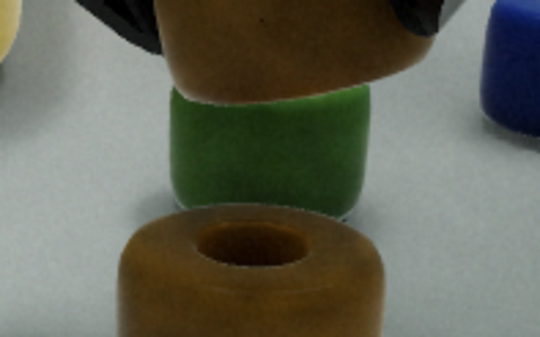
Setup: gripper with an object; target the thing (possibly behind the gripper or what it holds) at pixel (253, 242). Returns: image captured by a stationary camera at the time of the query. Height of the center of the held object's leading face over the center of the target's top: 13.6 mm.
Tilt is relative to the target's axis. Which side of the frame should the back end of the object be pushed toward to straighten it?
Right

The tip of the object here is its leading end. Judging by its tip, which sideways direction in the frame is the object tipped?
Right

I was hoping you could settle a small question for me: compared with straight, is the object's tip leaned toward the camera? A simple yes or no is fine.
Yes

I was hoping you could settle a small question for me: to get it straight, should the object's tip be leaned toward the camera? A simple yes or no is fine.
No

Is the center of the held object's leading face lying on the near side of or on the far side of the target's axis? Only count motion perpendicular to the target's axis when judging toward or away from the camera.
far side

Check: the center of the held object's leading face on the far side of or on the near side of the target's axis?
far side

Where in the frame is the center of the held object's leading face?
(305, 78)

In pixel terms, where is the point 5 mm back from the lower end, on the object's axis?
(298, 27)

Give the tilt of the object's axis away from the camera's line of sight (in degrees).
81.1

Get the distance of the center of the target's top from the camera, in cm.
15.7 cm

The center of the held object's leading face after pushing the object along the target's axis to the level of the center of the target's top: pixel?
(298, 205)
